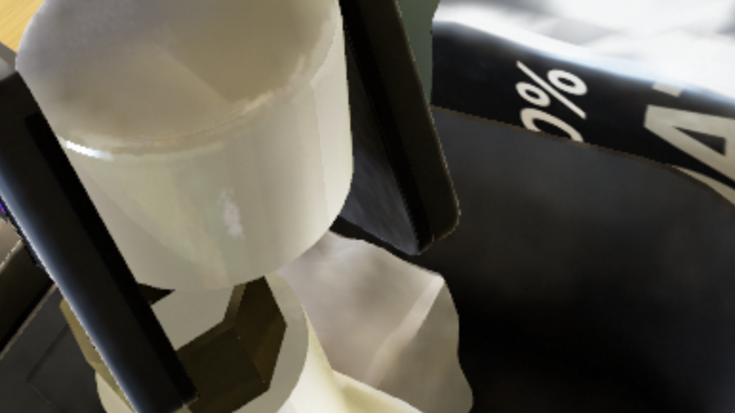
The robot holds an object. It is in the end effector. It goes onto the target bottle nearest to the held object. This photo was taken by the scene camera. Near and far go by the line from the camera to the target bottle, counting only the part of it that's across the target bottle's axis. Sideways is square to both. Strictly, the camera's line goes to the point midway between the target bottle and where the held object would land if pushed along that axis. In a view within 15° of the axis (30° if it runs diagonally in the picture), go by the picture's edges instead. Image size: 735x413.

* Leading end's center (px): [208, 171]
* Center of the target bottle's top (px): [154, 280]
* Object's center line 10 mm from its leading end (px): [190, 104]
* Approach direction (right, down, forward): [0.32, 0.52, 0.79]
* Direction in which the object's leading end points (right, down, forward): [0.19, 0.53, 0.82]
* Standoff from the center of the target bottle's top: 13 mm
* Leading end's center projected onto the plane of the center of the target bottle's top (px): [241, 241]
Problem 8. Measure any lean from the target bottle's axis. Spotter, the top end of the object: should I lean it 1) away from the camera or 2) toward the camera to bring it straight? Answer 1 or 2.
1
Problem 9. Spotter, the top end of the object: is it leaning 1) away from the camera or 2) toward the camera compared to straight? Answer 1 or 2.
2
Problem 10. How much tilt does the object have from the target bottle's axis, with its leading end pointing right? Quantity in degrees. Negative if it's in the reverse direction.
-7
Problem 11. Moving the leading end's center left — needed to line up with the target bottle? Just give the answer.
Yes
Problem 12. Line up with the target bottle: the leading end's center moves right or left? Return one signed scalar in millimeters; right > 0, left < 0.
-11
